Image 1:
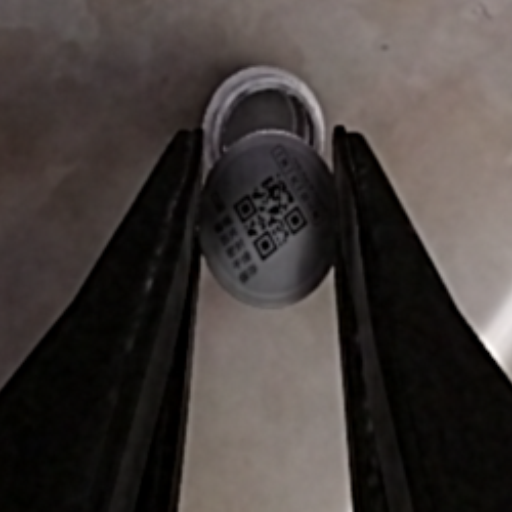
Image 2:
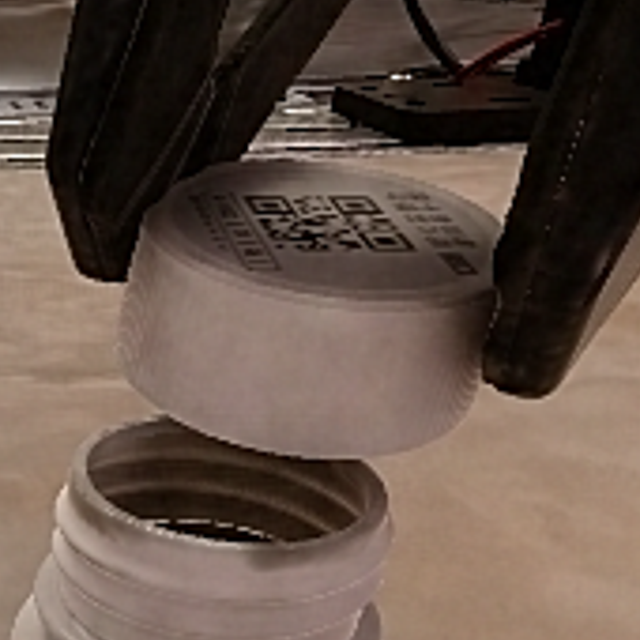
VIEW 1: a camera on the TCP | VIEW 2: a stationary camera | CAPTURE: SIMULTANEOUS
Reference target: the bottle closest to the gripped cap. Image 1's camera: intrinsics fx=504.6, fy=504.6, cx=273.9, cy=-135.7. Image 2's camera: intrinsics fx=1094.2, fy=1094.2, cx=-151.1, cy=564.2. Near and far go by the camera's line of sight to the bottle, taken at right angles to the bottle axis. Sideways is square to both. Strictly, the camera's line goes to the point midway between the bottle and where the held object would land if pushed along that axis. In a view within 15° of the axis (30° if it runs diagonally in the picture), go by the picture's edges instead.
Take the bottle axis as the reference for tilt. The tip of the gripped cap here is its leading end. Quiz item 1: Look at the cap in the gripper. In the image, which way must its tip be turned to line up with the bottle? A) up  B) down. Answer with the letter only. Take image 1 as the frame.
A
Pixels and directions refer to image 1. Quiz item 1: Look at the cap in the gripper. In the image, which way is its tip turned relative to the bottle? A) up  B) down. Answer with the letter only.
B
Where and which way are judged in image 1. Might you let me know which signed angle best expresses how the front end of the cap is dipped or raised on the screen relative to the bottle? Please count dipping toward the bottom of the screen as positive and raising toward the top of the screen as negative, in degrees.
+6°
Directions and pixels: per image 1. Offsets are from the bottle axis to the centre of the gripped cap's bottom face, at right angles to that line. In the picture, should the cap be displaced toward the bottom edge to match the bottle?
No
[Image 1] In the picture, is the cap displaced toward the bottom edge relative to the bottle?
Yes
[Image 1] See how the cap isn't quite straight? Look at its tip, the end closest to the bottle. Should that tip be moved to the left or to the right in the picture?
Left
